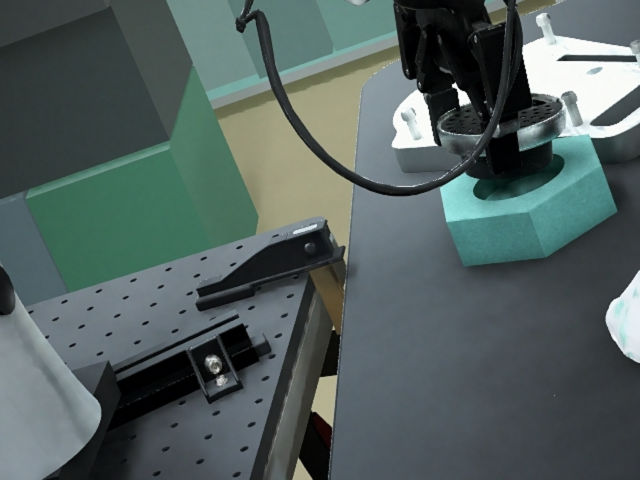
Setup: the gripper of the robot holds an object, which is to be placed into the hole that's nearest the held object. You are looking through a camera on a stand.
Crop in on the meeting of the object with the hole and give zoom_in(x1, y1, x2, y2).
zoom_in(410, 40, 620, 250)
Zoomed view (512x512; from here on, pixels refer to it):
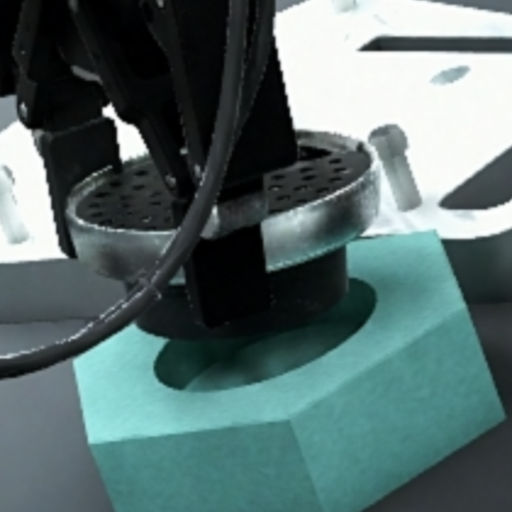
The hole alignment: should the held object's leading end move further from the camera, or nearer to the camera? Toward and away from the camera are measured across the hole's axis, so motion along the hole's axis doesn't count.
nearer
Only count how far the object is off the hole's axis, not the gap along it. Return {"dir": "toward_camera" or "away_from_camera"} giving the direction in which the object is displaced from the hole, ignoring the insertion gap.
{"dir": "away_from_camera"}
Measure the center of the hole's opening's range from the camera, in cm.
145.7 cm
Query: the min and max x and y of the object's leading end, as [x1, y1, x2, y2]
[133, 266, 349, 340]
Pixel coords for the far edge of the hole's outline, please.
(249, 292)
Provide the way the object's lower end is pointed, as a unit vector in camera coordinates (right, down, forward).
[0.18, 0.93, 0.32]
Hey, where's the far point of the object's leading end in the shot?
(228, 272)
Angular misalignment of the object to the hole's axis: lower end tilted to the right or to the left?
left
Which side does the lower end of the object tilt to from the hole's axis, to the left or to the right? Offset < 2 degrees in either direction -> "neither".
left
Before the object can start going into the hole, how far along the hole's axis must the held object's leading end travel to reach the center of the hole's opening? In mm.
8 mm
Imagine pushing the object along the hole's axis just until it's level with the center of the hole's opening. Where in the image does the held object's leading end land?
(250, 329)
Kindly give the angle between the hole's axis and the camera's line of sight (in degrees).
68
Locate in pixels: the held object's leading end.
(240, 303)
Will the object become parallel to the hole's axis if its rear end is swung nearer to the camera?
yes
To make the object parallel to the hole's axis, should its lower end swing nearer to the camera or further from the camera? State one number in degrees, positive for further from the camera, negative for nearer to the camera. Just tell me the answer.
+4
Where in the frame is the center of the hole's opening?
(264, 333)
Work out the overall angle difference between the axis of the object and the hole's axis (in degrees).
11
